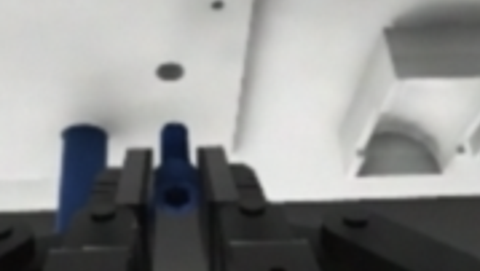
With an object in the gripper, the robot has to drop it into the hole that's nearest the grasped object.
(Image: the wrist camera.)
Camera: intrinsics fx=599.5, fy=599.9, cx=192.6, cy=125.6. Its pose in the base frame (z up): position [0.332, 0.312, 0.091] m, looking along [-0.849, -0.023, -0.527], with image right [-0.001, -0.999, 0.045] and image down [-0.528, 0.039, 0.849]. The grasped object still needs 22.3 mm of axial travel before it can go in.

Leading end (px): (174, 132)
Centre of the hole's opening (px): (170, 72)
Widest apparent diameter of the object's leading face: 28 px
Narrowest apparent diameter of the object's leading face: 23 px
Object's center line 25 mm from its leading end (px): (176, 188)
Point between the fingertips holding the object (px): (176, 192)
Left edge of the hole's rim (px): (155, 72)
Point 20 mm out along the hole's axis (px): (172, 126)
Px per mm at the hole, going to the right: 3.2
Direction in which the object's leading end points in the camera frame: [-0.05, -0.58, 0.81]
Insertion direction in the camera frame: [-0.05, -0.85, 0.53]
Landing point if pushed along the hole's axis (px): (172, 72)
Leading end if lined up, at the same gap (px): (172, 132)
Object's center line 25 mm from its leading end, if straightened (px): (176, 210)

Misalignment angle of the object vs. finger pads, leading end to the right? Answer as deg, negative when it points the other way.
0

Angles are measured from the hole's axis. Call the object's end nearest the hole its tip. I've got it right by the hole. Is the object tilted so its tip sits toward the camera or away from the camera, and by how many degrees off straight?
Tip away from the camera, 23°

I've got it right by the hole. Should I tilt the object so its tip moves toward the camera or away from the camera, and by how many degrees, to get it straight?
Tip toward the camera, 23°

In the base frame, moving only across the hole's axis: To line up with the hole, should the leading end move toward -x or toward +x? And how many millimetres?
-x, 0.1 mm

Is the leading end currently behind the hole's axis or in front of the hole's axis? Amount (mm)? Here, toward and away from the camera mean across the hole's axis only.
In front, 0.1 mm

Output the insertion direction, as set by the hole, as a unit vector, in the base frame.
[0.00, 0.00, -1.00]

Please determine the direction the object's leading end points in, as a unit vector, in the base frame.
[-0.39, 0.00, -0.92]

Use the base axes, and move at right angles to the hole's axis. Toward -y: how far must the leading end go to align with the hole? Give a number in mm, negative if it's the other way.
-0.5
